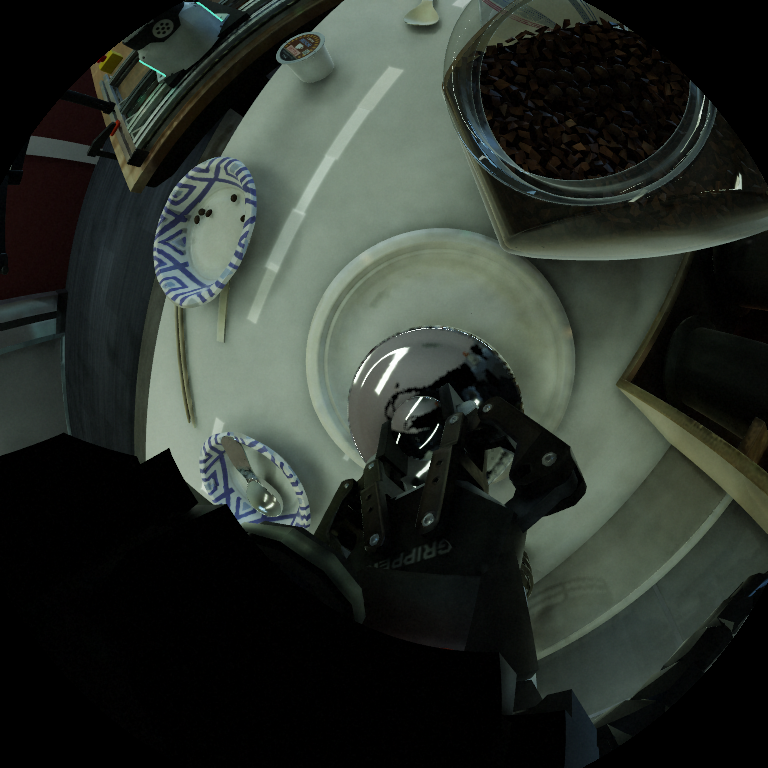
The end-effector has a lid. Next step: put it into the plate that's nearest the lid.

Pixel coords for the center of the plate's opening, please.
[440, 374]
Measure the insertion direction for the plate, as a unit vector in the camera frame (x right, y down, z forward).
[0.19, -0.28, 0.94]
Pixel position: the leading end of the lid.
[434, 414]
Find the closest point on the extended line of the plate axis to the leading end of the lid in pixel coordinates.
[440, 381]
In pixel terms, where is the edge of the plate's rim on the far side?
[431, 482]
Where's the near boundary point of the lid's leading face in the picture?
[441, 325]
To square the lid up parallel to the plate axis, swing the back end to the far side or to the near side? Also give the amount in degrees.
Far side, 7°
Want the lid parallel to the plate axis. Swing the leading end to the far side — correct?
No
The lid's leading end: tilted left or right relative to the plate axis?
Right
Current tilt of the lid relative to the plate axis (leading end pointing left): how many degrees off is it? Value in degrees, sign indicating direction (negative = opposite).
-9
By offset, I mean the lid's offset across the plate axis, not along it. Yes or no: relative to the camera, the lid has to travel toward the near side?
Yes
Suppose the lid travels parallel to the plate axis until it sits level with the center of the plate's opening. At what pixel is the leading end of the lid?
[435, 405]
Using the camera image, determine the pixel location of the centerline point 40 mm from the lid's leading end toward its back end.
[422, 430]
